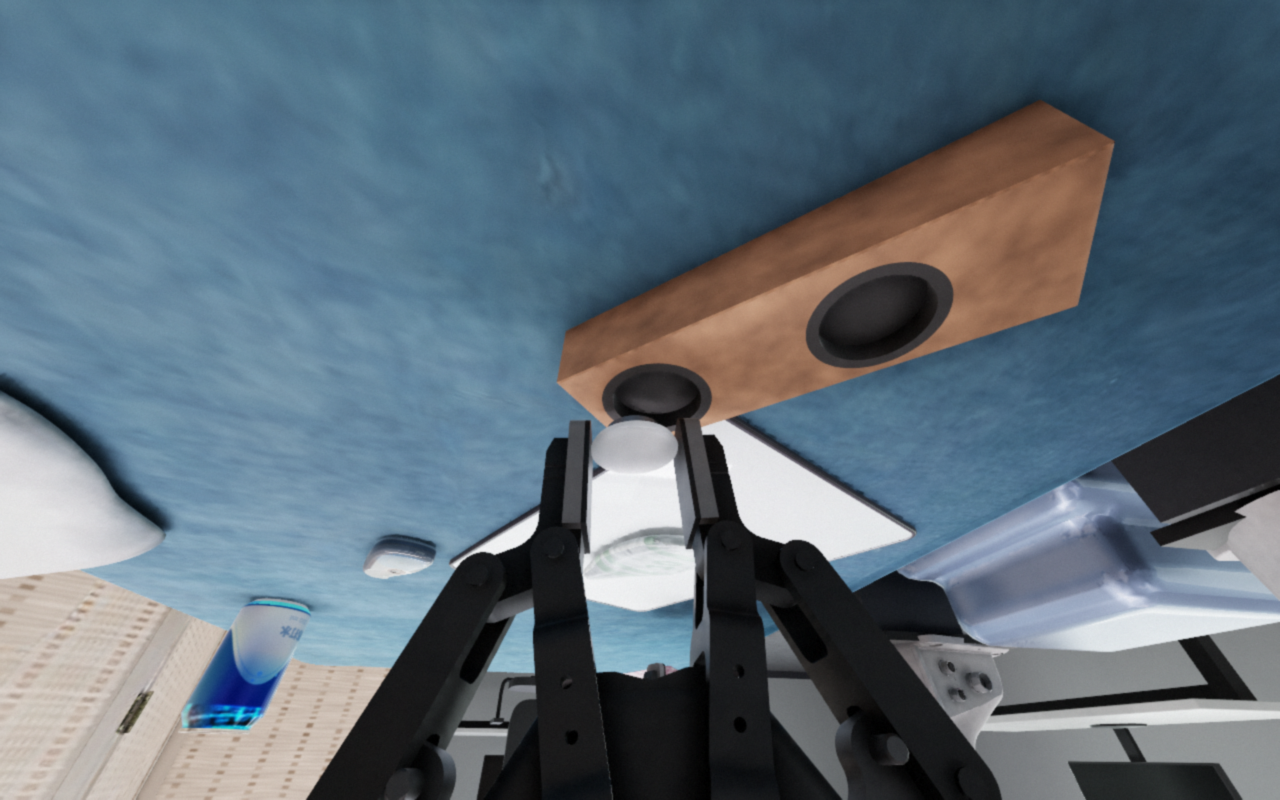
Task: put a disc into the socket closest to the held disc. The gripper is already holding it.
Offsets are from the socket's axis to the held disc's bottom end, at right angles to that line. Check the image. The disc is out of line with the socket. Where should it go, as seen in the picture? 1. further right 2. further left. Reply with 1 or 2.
1
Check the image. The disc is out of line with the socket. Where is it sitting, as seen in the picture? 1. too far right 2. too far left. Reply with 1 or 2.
2
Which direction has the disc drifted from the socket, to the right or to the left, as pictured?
It has drifted to the left.
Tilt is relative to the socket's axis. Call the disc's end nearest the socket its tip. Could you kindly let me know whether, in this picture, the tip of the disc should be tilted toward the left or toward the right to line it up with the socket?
The tip should be tilted toward the right.
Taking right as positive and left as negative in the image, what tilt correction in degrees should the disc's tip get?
4°
